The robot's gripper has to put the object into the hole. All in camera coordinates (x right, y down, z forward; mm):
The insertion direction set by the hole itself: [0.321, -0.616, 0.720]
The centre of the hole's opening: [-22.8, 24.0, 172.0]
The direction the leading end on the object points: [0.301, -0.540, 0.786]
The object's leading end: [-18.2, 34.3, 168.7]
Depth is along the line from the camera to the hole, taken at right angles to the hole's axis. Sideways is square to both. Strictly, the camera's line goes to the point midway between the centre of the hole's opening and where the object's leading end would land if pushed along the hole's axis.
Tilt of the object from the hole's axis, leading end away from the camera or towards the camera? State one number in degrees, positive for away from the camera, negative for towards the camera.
6
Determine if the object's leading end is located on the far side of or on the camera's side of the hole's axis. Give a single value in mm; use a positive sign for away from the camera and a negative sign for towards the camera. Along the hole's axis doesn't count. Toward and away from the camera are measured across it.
2.5
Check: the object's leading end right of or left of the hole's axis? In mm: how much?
Right, 9.0 mm
